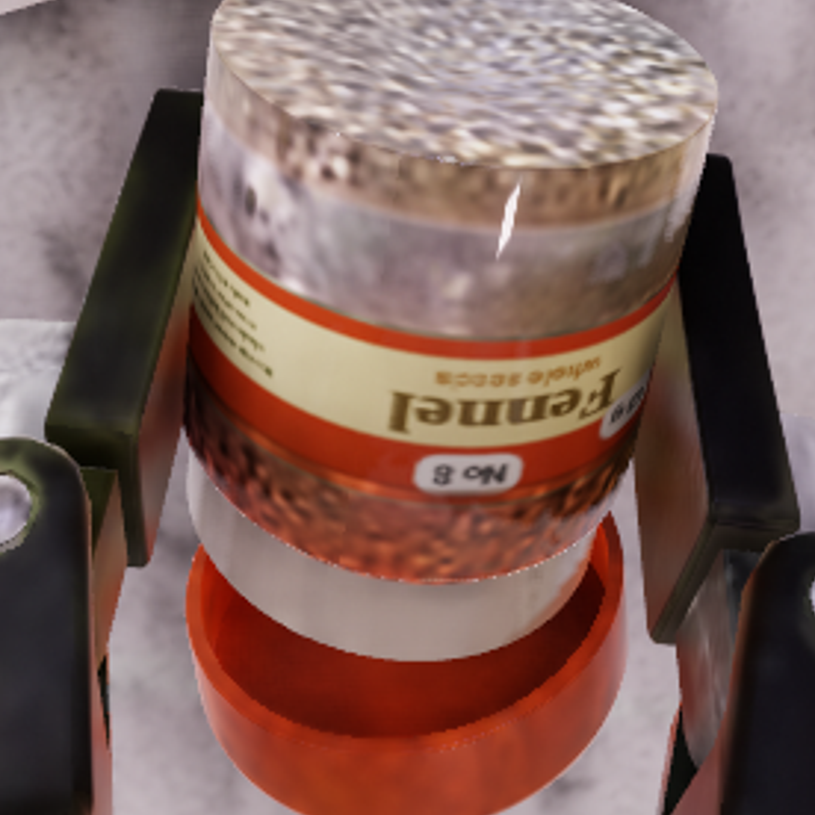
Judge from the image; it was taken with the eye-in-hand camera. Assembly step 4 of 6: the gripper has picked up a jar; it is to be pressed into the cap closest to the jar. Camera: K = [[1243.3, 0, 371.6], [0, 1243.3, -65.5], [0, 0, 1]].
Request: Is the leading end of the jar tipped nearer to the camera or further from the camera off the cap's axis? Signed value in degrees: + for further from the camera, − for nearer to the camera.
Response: 4
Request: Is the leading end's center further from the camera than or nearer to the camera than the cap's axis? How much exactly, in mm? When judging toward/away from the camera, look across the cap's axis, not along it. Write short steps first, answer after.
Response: Leading end at (391, 483), cap at (401, 556)
Gap along the axis ≈ 8.3 mm
Pushed straight in, it lands at (400, 551)
Its miss has a component of 5.2 px further from the camera
Scale that way ≈ 7.4 px/mm
Offset = 5.2 / 7.4 = 0.7 mm
Final answer: 0.7 mm further
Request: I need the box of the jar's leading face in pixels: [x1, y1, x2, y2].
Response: [187, 352, 593, 661]
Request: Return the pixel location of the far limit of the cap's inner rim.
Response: (383, 425)
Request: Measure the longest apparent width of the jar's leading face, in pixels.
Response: 410
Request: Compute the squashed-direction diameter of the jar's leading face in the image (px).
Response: 301
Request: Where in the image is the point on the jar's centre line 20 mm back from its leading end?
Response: (418, 313)
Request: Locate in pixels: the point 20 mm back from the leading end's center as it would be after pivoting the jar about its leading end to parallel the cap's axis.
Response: (366, 306)
